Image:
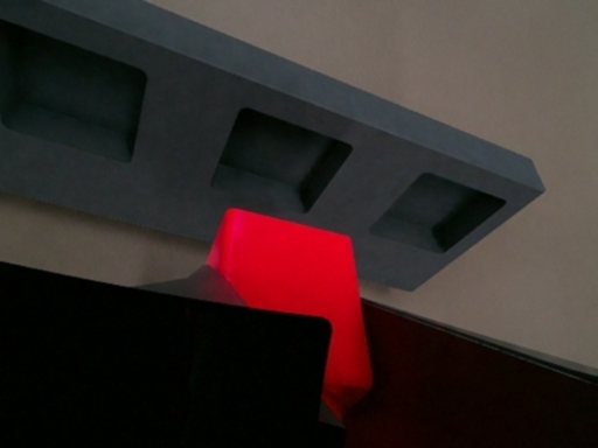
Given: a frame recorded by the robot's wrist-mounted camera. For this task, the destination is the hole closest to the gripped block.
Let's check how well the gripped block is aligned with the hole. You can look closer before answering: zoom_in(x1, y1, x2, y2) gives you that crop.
zoom_in(90, 0, 460, 370)
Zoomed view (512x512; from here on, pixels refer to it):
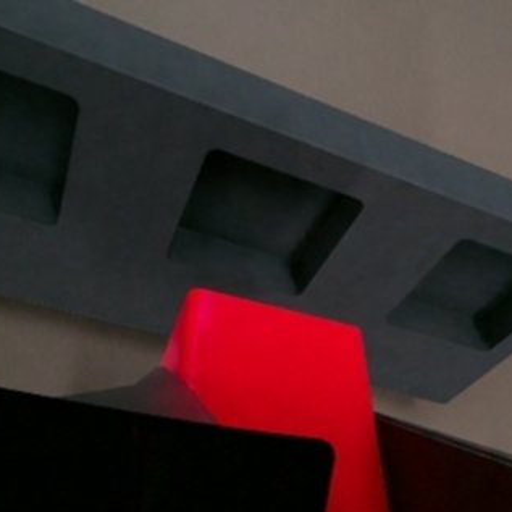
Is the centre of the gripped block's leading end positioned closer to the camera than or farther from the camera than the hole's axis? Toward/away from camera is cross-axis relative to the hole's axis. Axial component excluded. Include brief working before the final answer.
Leading end at [251, 362], hole at [260, 232]
Gap along the axis ≈ 31.3 mm
Pushed straight in, it lands at [258, 238]
Its miss has a component of 6.1 px farther from the camera
Scale that way ≈ 3.41 px/mm
Offset = 6.1 / 3.41 = 1.8 mm
=> Farther
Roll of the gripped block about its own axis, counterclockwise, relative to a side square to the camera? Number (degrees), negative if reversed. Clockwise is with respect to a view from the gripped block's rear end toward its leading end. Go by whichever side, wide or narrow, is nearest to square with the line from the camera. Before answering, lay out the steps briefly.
Across its leading end, its midline runs from [167, 344] to [328, 379]
Square to the camera, that would run from [166, 361] to [335, 362]
So it's rolled about 19° clockwise
=> -19
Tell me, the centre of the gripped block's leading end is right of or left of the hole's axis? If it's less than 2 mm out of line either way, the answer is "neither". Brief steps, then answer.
Leading end at [251, 362], hole at [260, 232]
Gap along the axis ≈ 31.3 mm
Pushed straight in, it lands at [258, 238]
Its miss has a component of 1.7 px left
Scale that way ≈ 4.76 px/mm
Offset = 1.7 / 4.76 = 0.4 mm
=> neither
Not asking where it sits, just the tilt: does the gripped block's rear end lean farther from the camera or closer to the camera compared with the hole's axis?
Closer
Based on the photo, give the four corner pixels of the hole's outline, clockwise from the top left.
[209, 145], [367, 202], [298, 298], [163, 259]
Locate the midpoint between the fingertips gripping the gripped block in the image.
[243, 405]
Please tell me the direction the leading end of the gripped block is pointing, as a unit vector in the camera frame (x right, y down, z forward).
[-0.04, -0.72, 0.69]
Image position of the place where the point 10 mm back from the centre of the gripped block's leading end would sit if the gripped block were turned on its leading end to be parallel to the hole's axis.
[248, 412]
